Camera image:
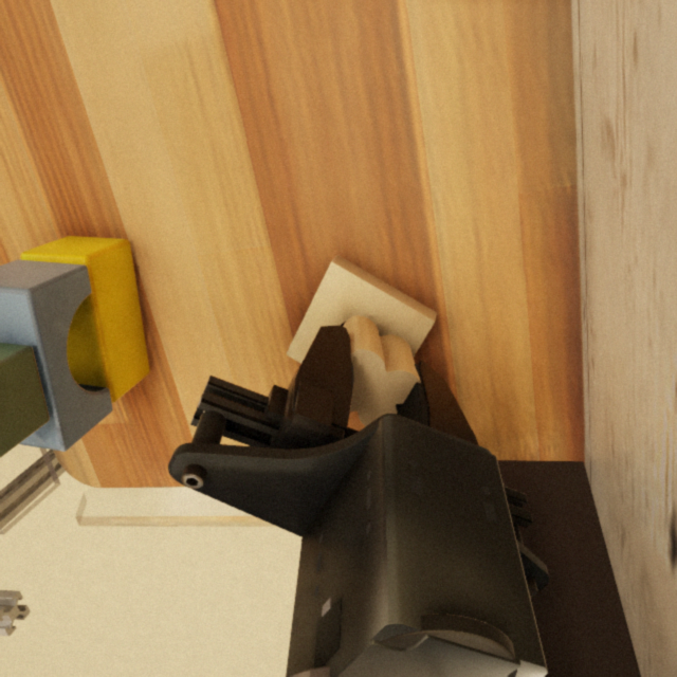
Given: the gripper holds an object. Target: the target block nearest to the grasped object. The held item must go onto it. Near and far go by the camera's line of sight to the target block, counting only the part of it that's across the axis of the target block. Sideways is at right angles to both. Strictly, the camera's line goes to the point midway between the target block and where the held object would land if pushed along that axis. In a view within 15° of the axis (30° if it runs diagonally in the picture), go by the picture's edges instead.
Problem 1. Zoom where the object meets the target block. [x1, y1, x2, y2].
[200, 260, 490, 550]
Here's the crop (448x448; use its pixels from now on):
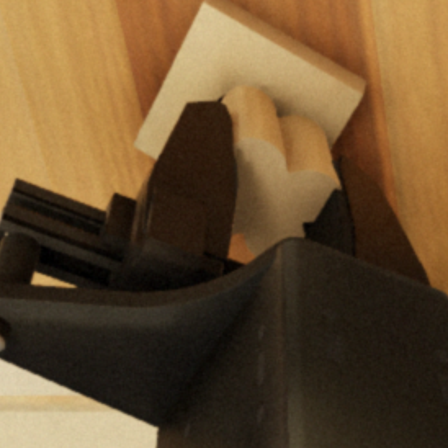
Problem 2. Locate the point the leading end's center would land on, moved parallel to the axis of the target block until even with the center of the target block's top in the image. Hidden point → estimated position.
(260, 136)
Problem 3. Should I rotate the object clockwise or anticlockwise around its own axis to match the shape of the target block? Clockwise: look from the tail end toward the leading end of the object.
Anticlockwise
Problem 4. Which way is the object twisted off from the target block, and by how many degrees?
Clockwise, 7°
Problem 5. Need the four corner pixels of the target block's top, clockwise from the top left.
(202, 1), (368, 92), (279, 233), (129, 150)
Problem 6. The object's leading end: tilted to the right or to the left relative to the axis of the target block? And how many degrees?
15 degrees left
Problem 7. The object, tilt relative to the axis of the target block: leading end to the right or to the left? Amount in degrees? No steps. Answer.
15 degrees left
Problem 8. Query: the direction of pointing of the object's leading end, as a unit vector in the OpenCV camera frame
[-0.03, -0.44, 0.90]
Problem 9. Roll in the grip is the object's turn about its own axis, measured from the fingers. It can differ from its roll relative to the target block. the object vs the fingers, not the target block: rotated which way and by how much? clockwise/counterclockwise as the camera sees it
clockwise, 7°
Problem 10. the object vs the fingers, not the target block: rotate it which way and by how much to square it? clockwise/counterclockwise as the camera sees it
counterclockwise, 7°
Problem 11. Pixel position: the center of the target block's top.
(242, 123)
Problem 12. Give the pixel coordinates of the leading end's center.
(256, 145)
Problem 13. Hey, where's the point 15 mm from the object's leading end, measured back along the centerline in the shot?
(261, 176)
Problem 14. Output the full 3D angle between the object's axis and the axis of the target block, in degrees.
15
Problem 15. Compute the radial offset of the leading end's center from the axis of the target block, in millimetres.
5.4
